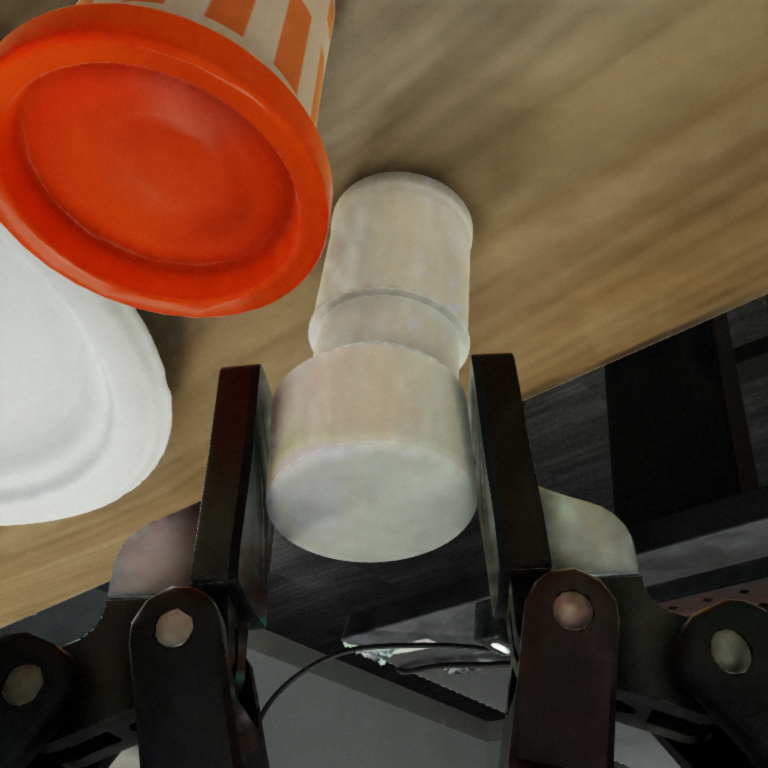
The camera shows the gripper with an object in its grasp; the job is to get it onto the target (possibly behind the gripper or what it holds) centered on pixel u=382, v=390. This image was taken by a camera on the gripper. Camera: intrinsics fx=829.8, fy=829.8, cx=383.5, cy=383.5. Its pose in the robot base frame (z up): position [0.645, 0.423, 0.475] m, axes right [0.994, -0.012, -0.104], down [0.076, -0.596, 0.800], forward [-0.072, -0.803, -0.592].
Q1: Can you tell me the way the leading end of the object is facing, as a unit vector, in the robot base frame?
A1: [-0.13, -0.10, -0.99]
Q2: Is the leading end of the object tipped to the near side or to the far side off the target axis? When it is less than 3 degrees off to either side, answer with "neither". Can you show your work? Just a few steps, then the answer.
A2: If it were straight, the object would be seen about 56° from end-on
It's seen about 50° from end-on
Its rear end leans 56 - 50 = 6° to the near side, so its leading end points to the far side
=> Far side
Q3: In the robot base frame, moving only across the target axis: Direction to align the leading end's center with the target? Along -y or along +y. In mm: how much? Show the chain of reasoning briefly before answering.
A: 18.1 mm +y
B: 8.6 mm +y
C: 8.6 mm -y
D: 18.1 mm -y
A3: Move right ≈ 1.8 mm, along [1.00, -0.10, 0.00]
Move to the far side ≈ 17.9 mm, along [-0.10, -1.00, 0.00]
y: 1.8 × -0.1 + 17.9 × -1.0 = -18.1 mm
=> D
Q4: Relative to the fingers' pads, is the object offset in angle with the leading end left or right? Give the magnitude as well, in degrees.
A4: 0 degrees
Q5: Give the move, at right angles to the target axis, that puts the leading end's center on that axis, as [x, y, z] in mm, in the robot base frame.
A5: [0.0, -18.0, 0.0]
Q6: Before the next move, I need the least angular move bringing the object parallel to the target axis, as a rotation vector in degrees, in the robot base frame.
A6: [6, -8, 0]
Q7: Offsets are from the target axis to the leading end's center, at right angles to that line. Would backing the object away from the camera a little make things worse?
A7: No
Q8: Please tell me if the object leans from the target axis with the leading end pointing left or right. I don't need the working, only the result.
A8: Left
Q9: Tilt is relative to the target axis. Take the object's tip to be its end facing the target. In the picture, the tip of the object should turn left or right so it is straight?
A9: right
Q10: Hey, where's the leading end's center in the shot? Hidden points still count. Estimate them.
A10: (369, 412)
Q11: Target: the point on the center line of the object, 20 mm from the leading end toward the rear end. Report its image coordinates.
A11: (371, 513)
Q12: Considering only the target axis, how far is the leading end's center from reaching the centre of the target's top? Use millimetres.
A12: 17.8 mm
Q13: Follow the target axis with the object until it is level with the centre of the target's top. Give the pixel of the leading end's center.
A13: (381, 331)
